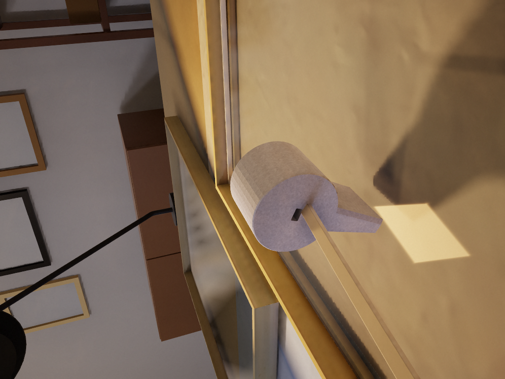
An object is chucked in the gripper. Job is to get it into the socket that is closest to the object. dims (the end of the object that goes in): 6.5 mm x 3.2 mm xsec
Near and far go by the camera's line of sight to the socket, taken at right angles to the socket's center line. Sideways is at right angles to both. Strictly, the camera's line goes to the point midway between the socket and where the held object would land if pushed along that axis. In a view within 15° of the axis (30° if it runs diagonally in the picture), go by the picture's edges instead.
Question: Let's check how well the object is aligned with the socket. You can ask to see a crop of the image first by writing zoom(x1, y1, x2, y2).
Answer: zoom(250, 160, 350, 260)
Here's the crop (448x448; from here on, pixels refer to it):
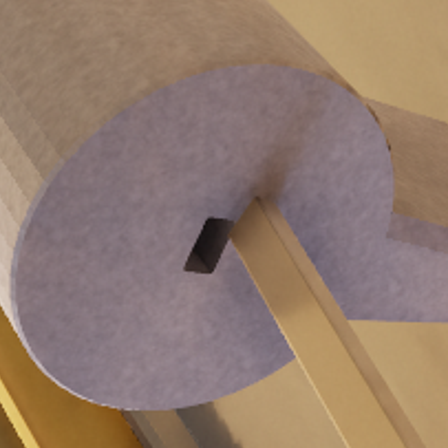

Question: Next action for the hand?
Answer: Swing the object's tail end 4 deg right and 6 deg to the far side, pivoting on its leading end. Twist it 10 deg counterclockwise, as seen from its tail end. Shift the object 5.5 mm left. Then slide it straight in.

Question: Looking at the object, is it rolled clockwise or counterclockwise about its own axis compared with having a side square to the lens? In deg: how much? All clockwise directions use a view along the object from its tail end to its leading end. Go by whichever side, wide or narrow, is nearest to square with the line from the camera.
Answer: 29 deg counterclockwise
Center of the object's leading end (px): (252, 220)
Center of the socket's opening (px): (209, 246)
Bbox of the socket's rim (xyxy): [182, 216, 237, 274]
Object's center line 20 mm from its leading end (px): (315, 321)
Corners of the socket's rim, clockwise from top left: (207, 216), (237, 221), (211, 274), (182, 270)
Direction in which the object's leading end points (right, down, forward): [-0.22, -0.48, 0.85]
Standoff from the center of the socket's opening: 0.5 mm
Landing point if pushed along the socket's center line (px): (250, 218)
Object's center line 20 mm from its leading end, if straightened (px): (336, 325)
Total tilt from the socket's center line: 8 deg
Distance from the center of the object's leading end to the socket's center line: 5.5 mm
